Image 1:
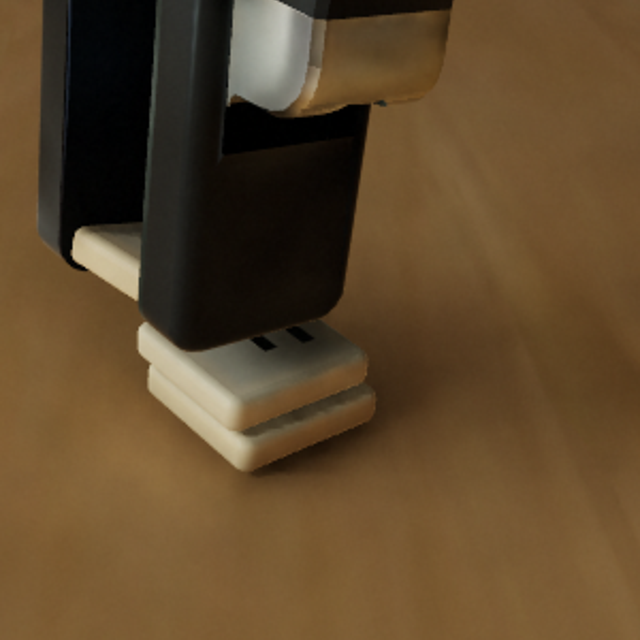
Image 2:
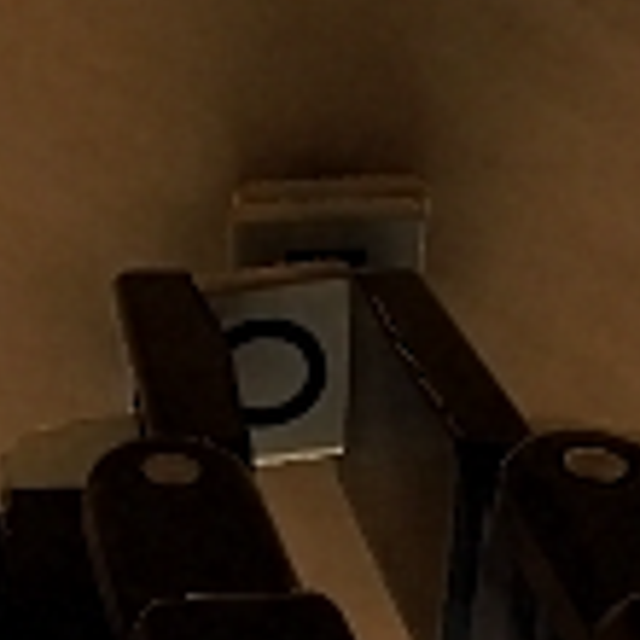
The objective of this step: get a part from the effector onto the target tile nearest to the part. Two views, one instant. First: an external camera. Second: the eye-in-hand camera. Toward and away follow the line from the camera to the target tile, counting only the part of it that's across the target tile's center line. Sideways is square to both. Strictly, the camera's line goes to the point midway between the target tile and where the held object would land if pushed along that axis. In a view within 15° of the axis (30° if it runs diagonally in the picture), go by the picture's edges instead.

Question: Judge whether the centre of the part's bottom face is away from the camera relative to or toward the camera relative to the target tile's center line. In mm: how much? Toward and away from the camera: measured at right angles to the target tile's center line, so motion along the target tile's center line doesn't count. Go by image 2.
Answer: 0.2 mm away
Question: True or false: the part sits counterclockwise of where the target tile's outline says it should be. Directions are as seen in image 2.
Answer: True.
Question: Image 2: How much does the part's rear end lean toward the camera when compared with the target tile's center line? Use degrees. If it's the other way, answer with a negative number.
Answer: +9
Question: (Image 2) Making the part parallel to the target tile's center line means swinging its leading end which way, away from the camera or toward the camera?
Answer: toward
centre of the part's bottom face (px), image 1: (188, 281)
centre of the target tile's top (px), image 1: (254, 337)
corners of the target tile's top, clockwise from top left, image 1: (132, 321), (271, 278), (375, 353), (233, 407)
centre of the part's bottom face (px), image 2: (256, 359)
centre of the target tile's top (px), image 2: (325, 301)
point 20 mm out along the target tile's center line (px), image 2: (381, 404)
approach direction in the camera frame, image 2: [-0.02, -0.41, 0.91]
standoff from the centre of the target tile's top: 4.3 mm
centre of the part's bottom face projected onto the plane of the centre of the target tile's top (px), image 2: (247, 338)
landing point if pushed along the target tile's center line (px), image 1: (186, 315)
